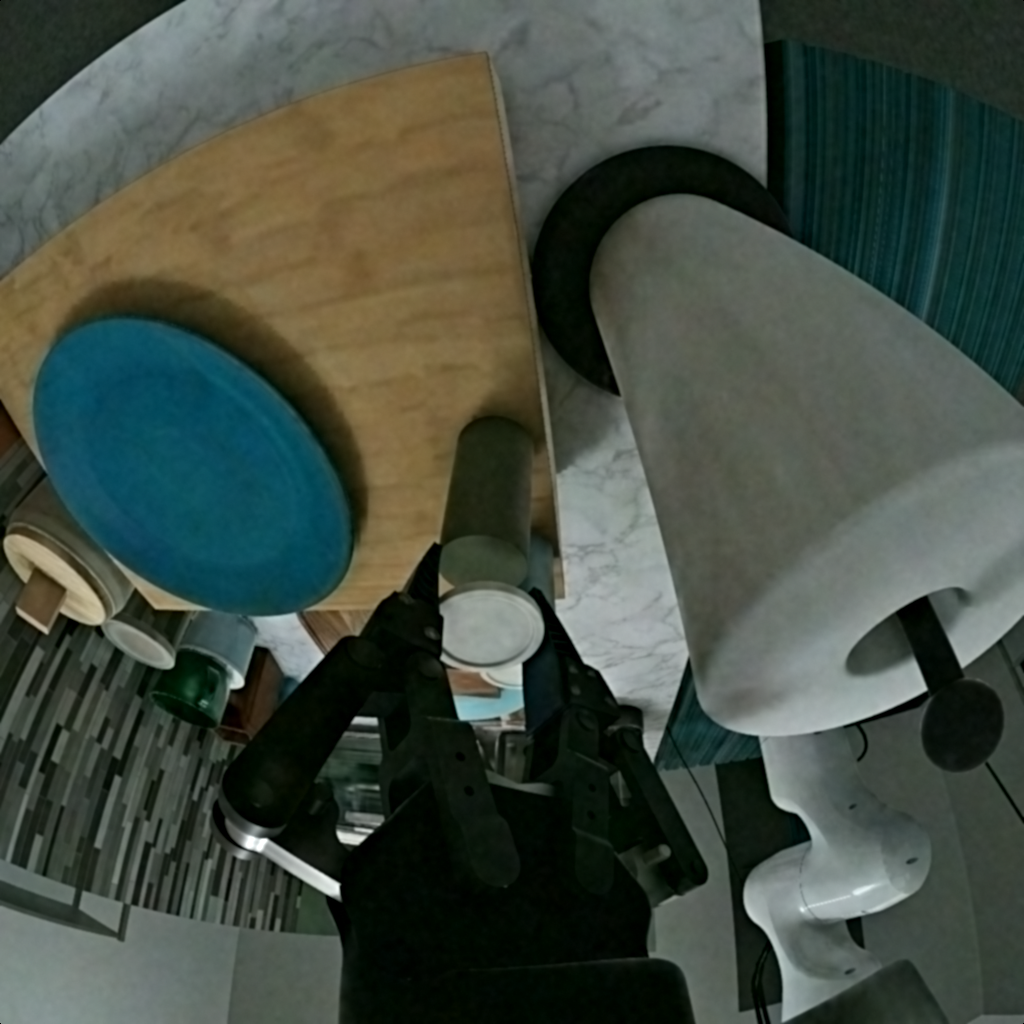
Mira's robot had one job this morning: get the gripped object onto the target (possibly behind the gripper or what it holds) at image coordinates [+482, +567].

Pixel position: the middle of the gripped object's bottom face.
[484, 624]

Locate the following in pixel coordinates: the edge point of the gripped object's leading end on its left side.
[426, 622]

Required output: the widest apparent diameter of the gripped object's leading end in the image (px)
116 px

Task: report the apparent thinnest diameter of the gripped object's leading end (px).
82 px

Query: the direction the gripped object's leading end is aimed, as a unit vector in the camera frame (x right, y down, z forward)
[-0.06, -0.51, 0.86]

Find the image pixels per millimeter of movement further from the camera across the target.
1.5

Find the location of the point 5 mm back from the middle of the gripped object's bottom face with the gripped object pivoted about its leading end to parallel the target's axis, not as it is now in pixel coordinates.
[483, 636]

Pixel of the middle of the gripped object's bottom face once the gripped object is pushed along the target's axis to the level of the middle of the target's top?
[489, 557]

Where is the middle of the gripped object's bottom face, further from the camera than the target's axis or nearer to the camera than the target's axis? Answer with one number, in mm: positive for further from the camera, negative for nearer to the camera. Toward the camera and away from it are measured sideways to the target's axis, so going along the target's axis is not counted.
-6.4

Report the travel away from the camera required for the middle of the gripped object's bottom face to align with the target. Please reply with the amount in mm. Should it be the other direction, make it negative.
6.4

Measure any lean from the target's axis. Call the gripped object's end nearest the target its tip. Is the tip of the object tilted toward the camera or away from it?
away

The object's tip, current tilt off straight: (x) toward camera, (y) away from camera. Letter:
y

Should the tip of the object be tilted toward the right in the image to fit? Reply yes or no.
yes

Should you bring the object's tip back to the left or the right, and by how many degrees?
The right, 4°
